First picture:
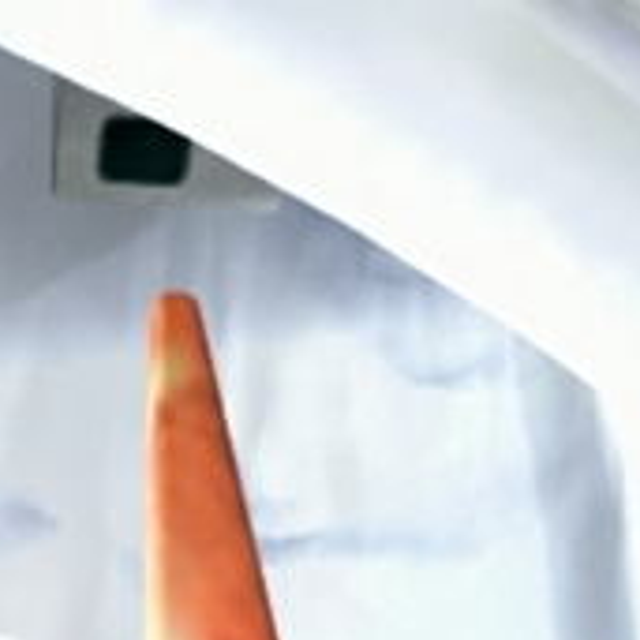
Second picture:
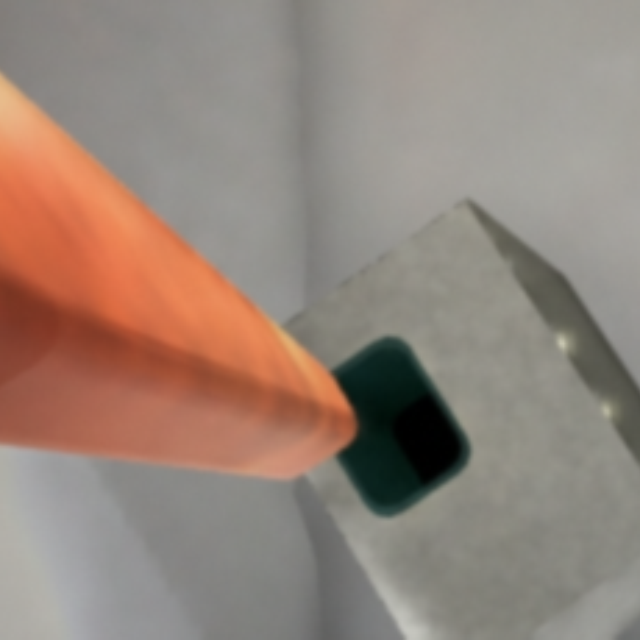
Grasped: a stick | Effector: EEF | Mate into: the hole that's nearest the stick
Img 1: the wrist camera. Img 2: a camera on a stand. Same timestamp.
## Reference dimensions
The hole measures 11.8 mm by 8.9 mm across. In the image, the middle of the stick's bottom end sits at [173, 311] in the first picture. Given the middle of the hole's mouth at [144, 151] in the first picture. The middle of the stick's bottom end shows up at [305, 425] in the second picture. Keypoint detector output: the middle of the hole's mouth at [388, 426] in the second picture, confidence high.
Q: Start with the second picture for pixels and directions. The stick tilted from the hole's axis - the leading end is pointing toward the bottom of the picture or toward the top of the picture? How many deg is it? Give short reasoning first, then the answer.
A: Leading end at [305, 425]
50 mm back along its center line: [115, 315]
If it were straight, that would be at [3, 341]
The difference has a component of 25.9 px toward the top of the picture
At about 21.0 px/mm, that's 25.9 / 21.0 = 1.2 mm
Its tail end leans asin(1.2 / 50) = 1° that way, so its leading end points toward the bottom of the picture
Final answer: down, 1°

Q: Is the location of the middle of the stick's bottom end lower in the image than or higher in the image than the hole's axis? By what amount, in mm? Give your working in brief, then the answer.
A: Leading end at [305, 425], hole at [388, 426]
Gap along the axis ≈ 31.9 mm
Pushed straight in, it lands at [416, 455]
Its miss has a component of 30.0 px toward the bottom of the picture
Scale that way ≈ 12.2 px/mm
Offset = 30.0 / 12.2 = 2.5 mm
Final answer: lower, 2.5 mm

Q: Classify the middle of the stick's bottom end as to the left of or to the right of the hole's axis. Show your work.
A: Leading end at [305, 425], hole at [388, 426]
Gap along the axis ≈ 31.9 mm
Pushed straight in, it lands at [416, 455]
Its miss has a component of 29.4 px to the right
Scale that way ≈ 11.8 px/mm
Offset = 29.4 / 11.8 = 2.5 mm
Final answer: right

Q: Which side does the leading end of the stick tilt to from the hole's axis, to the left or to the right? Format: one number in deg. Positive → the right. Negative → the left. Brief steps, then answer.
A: Leading end at [305, 425]
50 mm back along its center line: [115, 315]
If it were straight, that would be at [3, 341]
The difference has a component of 107.6 px to the right
At about 20.14 px/mm, that's 107.6 / 20.14 = 5.3 mm
Its tail end leans asin(5.3 / 50) = 6° that way, so its leading end points to the left
Final answer: -6

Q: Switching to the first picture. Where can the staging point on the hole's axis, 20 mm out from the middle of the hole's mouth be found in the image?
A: [146, 251]

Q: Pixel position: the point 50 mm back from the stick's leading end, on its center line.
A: [201, 565]

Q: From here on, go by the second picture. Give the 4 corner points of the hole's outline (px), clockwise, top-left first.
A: [307, 398], [395, 337], [470, 454], [380, 516]

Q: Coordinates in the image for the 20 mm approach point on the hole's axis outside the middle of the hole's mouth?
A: [320, 404]

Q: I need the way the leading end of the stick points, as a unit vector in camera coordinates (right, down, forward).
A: [0.01, 0.25, 0.97]

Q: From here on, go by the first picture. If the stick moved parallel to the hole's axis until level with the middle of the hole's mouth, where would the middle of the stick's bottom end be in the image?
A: [169, 148]

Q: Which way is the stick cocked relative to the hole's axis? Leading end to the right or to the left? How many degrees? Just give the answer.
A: left, 3°
